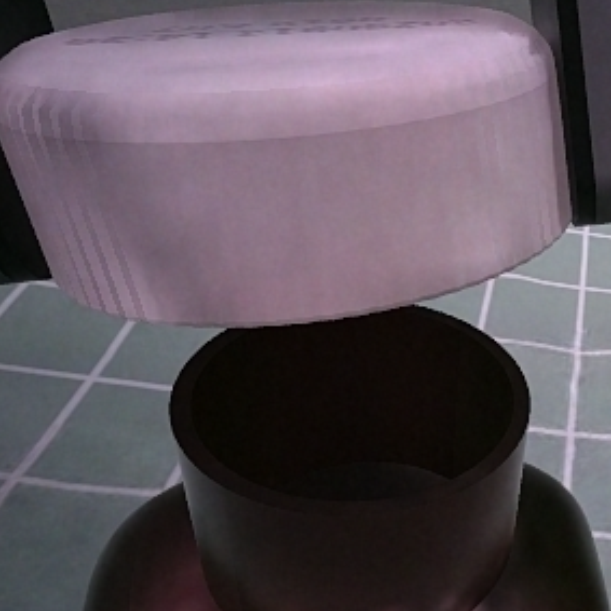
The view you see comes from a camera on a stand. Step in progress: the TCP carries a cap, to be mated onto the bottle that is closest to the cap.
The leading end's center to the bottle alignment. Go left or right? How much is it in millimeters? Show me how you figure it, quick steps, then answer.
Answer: Leading end at (336, 228), bottle at (362, 393)
Gap along the axis ≈ 21.0 mm
Pushed straight on, it lands at (343, 405)
Its miss has a component of 19.6 px left
Scale that way ≈ 10.51 px/mm
Offset = 19.6 / 10.51 = 1.9 mm
So: Right, 1.9 mm
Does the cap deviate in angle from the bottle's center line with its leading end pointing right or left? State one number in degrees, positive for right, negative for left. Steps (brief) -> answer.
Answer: Leading end at (336, 228)
10 mm back along its center line: (308, 112)
If it were straight, that would be at (332, 122)
The difference has a component of 23.9 px left
At about 13.46 px/mm, that's 23.9 / 13.46 = 1.8 mm
Its top leans asin(1.8 / 10) = 10° that way, so its leading end points right
So: 10
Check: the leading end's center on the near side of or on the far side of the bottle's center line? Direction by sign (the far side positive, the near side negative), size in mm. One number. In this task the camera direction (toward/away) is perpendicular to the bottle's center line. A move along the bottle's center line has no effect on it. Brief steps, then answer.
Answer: Leading end at (336, 228), bottle at (362, 393)
Gap along the axis ≈ 21.0 mm
Pushed straight on, it lands at (343, 405)
Its miss has a component of 11.6 px to the near side
Scale that way ≈ 6.35 px/mm
Offset = 11.6 / 6.35 = 1.8 mm
So: -1.8
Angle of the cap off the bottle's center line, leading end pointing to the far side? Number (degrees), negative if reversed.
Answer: -13
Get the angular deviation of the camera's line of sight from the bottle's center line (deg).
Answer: 49°
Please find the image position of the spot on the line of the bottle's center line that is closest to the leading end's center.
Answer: (358, 218)
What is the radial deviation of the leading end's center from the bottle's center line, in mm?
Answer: 2.6 mm
